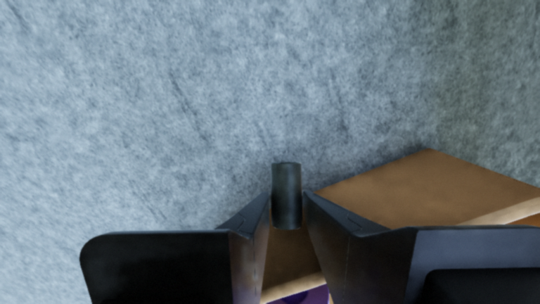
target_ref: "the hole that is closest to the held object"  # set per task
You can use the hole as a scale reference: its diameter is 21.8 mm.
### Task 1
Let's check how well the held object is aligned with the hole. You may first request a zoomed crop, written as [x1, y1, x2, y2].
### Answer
[170, 94, 380, 304]
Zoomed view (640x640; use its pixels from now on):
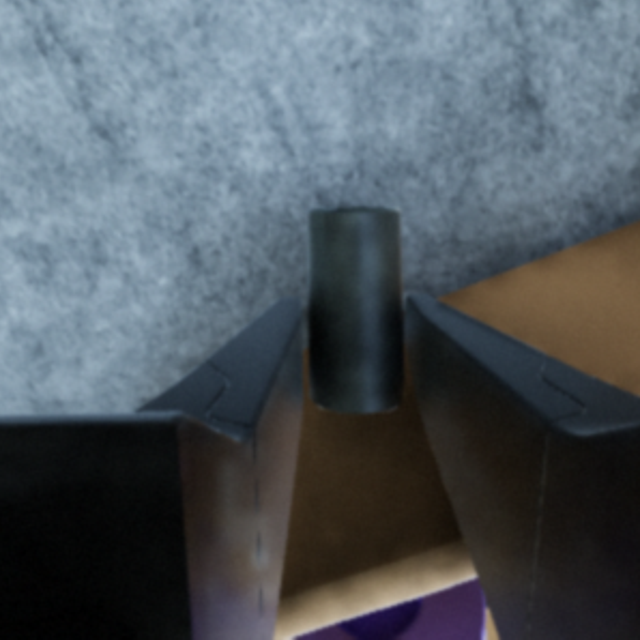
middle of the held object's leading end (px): (356, 398)
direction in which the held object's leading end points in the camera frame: [0.01, 1.00, -0.04]
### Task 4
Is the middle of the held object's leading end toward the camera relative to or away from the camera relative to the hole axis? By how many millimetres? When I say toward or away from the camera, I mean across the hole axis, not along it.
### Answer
0.3 mm toward
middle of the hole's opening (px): (372, 585)
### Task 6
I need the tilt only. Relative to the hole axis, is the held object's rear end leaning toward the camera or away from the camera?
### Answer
away
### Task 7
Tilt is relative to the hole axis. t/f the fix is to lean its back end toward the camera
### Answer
true
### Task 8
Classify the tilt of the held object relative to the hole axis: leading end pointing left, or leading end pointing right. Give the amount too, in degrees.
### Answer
5° left
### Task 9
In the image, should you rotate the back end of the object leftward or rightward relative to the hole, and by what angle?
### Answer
Leftward, 5°
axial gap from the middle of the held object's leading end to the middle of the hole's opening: 52.9 mm
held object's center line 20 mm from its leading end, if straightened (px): (348, 308)
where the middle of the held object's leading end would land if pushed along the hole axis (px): (374, 586)
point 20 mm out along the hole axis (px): (365, 521)
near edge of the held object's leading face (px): (360, 417)
